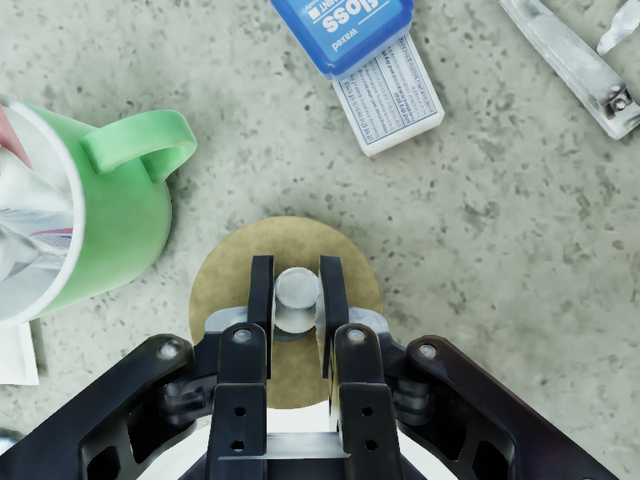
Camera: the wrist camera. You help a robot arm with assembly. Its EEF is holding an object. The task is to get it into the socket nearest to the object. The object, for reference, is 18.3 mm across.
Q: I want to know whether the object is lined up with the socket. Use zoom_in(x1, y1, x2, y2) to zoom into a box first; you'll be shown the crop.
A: zoom_in(240, 260, 360, 380)
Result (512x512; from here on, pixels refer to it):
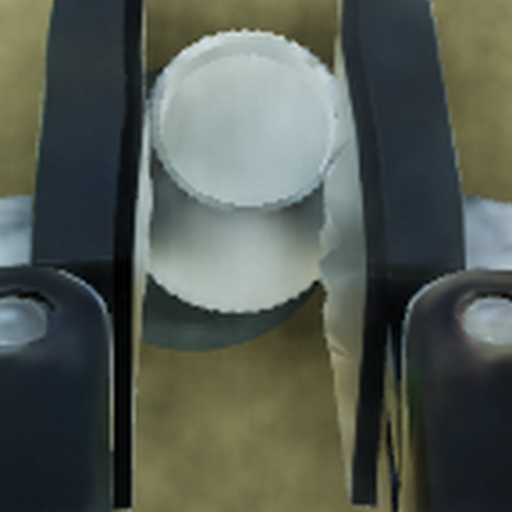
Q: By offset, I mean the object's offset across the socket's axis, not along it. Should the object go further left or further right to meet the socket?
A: left
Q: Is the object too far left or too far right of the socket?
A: right
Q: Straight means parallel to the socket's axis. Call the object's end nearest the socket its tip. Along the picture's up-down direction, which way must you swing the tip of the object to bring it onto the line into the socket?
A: Upward
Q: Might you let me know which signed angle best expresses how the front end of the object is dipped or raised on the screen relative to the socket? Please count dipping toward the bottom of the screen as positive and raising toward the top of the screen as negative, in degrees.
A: +12°
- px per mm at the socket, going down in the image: 12.0
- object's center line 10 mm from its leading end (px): [241, 166]
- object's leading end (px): [236, 208]
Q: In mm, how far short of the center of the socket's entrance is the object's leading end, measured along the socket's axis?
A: Hard to tell from nearly end-on: probably 0 to 15 mm. A look from the side would settle it.
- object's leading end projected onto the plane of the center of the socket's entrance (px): [236, 213]
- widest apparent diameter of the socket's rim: 237 px
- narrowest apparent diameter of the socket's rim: 231 px
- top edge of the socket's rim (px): [198, 90]
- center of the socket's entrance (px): [197, 206]
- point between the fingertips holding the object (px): [241, 83]
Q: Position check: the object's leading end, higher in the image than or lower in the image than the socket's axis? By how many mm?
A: 1 mm lower
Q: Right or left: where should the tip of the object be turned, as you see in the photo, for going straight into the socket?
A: right
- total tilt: 13°
